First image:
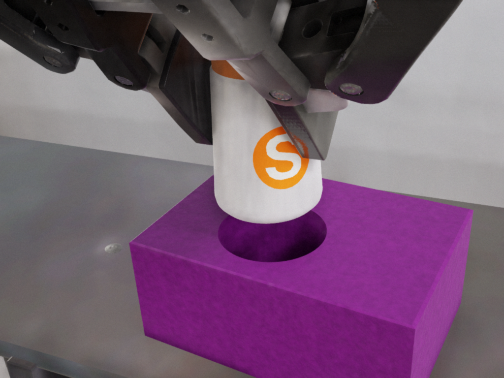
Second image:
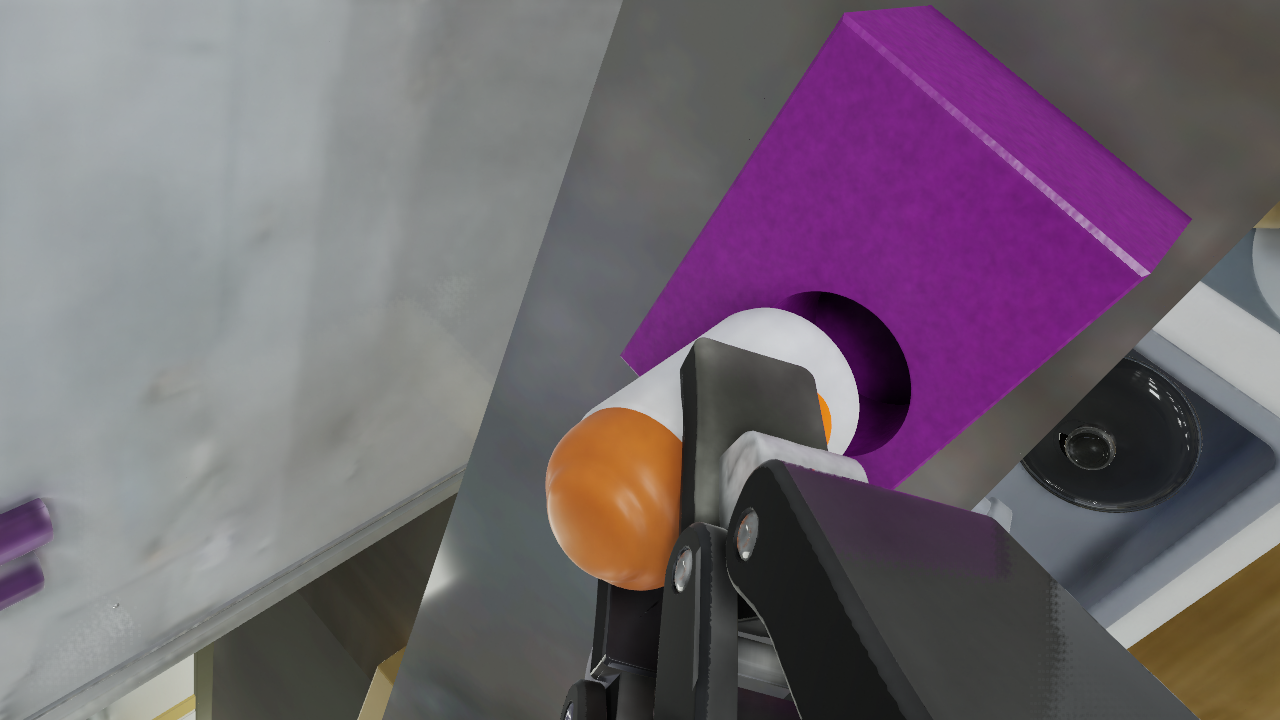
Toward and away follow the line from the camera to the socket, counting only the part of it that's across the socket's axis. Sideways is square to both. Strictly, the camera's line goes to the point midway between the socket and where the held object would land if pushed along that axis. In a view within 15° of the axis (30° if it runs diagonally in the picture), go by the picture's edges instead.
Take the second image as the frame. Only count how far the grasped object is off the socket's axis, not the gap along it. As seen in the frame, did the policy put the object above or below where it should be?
Above
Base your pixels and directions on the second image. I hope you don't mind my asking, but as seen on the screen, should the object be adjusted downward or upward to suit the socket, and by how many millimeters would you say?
Downward, 3 mm
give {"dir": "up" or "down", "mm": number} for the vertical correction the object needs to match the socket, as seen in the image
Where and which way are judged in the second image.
{"dir": "down", "mm": 3}
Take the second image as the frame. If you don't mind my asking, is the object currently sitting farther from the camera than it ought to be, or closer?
farther
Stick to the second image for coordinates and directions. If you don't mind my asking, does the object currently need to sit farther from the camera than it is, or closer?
closer
